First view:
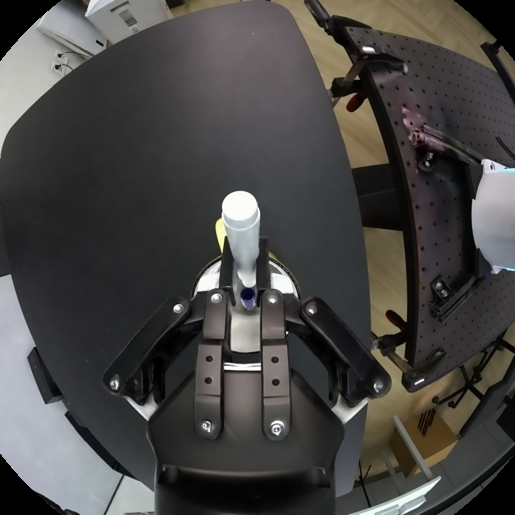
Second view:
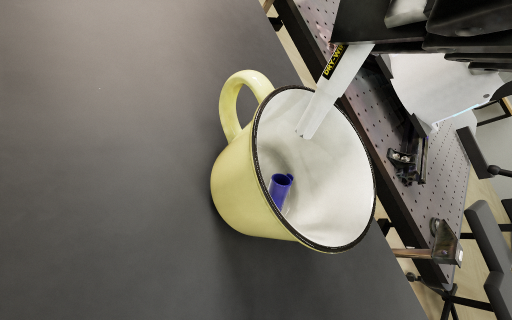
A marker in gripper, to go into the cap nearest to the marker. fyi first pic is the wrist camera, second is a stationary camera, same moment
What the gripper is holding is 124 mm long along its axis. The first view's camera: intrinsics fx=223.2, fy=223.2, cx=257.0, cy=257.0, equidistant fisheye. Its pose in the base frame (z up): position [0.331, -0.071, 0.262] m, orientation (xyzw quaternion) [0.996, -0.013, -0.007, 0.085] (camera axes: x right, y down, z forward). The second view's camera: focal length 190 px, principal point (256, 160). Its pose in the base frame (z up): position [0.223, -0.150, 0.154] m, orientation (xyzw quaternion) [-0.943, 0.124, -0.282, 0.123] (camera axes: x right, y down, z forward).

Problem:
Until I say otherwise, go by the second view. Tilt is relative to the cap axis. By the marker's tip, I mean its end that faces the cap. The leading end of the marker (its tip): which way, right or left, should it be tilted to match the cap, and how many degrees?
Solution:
Right, 10.0°

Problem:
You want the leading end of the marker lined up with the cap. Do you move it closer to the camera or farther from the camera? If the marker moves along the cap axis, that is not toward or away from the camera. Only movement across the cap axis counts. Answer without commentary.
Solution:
closer

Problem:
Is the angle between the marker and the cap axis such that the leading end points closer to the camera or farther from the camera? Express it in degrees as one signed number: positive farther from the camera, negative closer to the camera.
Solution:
+5.5

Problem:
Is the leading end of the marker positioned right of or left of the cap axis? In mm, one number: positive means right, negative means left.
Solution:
+3.5

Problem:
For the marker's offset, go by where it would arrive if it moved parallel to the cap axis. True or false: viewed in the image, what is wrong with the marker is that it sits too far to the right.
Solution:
True

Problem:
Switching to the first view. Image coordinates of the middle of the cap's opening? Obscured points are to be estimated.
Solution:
(247, 294)

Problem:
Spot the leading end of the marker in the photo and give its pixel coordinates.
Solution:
(249, 280)

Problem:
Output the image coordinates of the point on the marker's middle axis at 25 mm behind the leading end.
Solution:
(248, 273)

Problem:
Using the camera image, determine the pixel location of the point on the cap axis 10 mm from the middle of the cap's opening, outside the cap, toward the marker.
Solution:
(247, 291)

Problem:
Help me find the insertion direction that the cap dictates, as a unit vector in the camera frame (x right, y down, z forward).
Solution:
[0.03, 0.50, 0.87]

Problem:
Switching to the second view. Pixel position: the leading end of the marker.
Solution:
(303, 133)

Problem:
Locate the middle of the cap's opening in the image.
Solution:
(281, 179)

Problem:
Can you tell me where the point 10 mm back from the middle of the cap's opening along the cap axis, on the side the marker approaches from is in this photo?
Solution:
(285, 168)

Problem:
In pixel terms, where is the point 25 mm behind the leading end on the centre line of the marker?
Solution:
(323, 98)

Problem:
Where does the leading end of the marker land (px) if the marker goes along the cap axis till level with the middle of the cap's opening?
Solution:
(286, 179)

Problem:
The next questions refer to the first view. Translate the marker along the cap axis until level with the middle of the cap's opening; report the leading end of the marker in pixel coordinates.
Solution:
(251, 295)

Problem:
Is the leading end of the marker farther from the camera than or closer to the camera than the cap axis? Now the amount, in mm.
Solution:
2.0 mm closer
